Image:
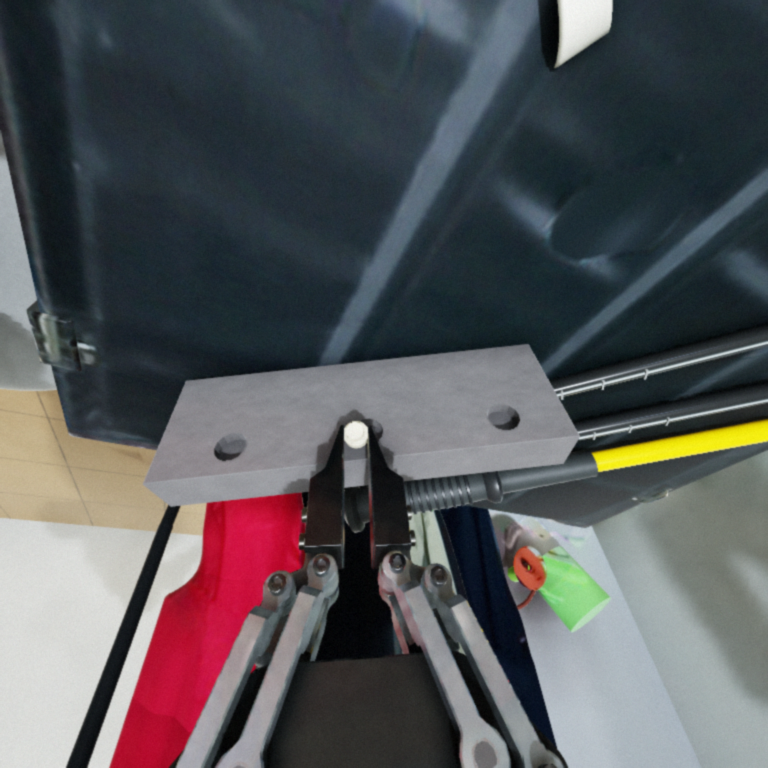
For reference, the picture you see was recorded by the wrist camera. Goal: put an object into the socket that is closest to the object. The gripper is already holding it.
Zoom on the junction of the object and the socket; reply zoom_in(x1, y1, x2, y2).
zoom_in(330, 390, 430, 490)
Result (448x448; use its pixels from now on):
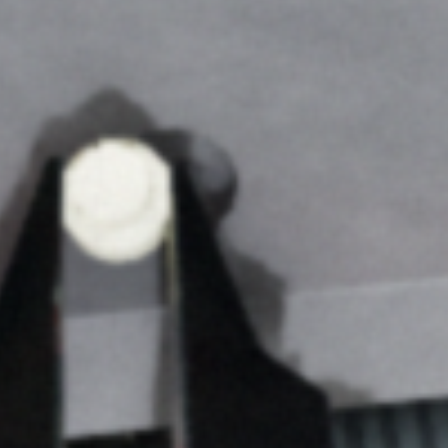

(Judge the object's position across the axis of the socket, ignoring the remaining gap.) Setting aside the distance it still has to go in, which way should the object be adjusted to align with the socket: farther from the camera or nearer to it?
Farther

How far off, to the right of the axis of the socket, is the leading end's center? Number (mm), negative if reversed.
-5.2

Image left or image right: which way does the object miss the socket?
Image left

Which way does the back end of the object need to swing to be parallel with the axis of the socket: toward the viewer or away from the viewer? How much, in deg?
19° away

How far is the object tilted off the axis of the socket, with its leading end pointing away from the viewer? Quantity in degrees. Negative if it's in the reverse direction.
19
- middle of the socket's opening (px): [166, 186]
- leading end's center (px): [121, 208]
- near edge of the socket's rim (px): [179, 246]
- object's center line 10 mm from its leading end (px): [110, 181]
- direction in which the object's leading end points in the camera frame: [0.04, 0.40, 0.92]
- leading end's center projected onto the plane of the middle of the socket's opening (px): [126, 229]
